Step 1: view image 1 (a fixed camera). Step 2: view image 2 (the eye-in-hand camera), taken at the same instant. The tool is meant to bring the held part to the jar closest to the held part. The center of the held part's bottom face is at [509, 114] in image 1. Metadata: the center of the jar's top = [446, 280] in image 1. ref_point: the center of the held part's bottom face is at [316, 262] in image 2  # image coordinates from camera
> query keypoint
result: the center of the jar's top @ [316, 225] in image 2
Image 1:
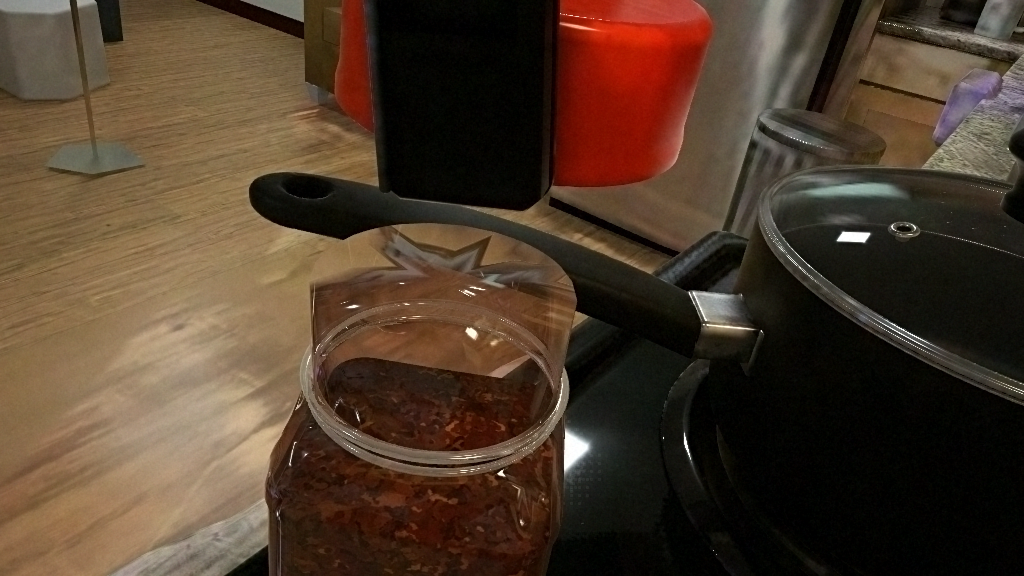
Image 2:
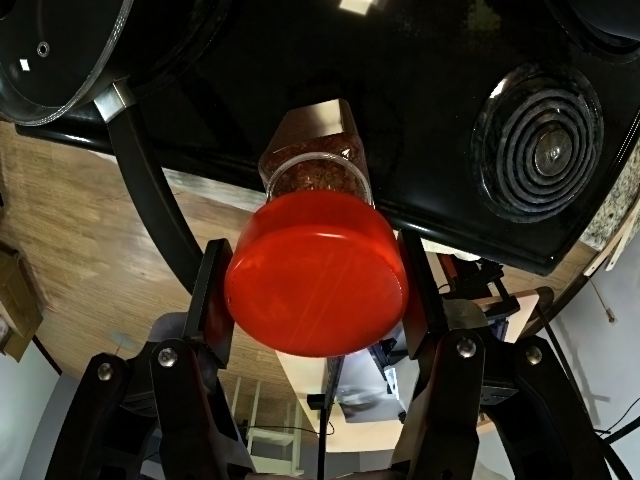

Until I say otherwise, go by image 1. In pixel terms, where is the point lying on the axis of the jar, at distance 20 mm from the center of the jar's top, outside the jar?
[457, 183]
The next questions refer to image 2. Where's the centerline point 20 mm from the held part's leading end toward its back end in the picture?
[314, 305]
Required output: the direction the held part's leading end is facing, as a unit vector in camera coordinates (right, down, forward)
[0.02, -0.57, 0.82]
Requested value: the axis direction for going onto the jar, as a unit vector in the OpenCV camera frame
[0.03, -0.60, 0.80]
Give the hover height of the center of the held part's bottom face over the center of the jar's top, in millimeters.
35 mm
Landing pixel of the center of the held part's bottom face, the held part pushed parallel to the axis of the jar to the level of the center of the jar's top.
[319, 210]
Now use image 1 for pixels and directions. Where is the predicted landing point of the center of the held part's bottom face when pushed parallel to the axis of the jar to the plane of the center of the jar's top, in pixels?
[484, 295]
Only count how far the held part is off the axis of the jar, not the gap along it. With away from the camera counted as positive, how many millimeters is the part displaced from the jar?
-4 mm
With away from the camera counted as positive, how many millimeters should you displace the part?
4 mm
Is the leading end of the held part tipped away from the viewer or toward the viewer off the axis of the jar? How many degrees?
Away, 1 deg
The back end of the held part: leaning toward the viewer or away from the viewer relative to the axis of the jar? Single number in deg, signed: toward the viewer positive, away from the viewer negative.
1
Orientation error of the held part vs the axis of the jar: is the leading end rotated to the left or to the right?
Left
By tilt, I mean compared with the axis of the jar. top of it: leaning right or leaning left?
right
